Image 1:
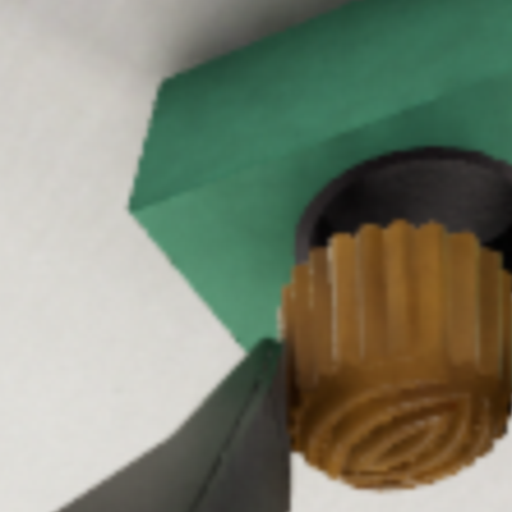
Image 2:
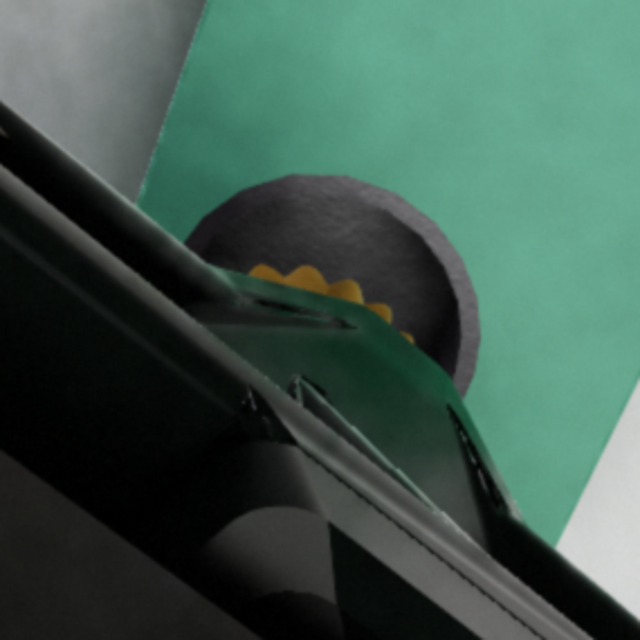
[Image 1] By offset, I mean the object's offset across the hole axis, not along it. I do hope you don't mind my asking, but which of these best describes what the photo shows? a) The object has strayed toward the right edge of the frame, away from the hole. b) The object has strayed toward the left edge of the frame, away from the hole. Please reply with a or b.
b
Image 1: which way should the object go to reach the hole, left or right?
right
